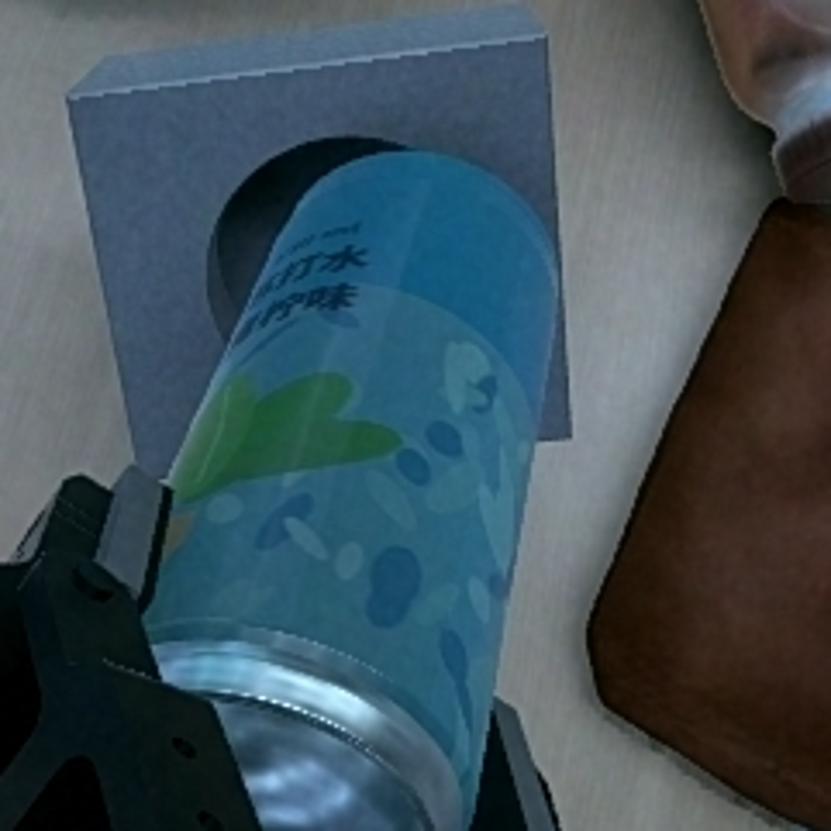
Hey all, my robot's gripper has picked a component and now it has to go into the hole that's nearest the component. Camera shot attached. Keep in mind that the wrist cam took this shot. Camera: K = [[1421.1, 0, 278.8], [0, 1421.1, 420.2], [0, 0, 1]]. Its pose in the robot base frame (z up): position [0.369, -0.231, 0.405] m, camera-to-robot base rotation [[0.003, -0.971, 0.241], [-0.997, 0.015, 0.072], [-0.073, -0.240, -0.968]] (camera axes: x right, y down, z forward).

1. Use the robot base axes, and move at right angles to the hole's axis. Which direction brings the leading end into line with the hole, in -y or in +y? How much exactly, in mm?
12.8 mm +y

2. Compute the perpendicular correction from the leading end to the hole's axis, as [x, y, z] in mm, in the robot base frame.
[-4.2, 12.8, -3.2]

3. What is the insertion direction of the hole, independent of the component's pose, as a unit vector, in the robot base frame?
[0.61, 0.00, -0.80]

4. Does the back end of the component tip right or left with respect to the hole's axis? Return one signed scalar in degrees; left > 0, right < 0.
11.4

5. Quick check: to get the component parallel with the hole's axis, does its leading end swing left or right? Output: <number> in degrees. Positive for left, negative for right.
11.4

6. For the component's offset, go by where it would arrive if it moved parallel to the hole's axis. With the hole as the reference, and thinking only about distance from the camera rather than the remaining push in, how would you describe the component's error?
Closer to the camera than the target

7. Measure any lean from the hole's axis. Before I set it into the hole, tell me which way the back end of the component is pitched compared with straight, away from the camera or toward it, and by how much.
Away from the camera by 15.5°

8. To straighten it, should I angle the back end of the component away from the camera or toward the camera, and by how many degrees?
Toward the camera, 15.5 degrees

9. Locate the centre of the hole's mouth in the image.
(349, 279)

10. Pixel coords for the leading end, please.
(417, 275)

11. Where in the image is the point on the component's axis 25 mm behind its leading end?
(392, 355)

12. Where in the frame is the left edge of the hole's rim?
(206, 283)

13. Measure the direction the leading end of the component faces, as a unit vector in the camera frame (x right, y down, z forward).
[0.24, -0.62, 0.75]

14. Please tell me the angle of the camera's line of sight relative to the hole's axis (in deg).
17.8

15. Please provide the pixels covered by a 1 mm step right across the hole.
5.2

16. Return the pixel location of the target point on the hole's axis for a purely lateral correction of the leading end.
(348, 304)

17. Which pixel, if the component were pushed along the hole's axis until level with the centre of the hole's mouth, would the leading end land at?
(415, 252)
